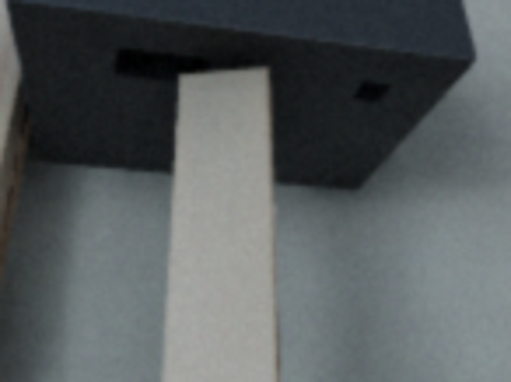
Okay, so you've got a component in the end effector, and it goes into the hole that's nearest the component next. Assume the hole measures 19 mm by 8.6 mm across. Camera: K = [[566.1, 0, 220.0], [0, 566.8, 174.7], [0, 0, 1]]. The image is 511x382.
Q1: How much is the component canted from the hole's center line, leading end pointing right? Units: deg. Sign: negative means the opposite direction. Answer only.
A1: 0
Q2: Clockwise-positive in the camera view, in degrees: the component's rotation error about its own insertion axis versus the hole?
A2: -19°
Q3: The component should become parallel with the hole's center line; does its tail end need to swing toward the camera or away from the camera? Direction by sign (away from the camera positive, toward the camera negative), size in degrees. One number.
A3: 0
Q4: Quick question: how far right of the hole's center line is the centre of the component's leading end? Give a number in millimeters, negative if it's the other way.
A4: 12
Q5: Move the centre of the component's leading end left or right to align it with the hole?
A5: left
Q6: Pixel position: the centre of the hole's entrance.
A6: (164, 67)
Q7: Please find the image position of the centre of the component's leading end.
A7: (225, 79)
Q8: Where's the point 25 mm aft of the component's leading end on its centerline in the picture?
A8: (224, 196)
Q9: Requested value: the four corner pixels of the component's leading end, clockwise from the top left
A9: (179, 73), (268, 65), (270, 86), (185, 92)
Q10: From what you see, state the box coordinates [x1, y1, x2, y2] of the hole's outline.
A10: [114, 47, 216, 85]
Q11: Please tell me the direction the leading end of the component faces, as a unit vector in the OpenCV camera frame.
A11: [0.02, -0.89, 0.46]
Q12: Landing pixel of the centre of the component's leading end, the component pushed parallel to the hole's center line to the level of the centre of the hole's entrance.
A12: (225, 69)
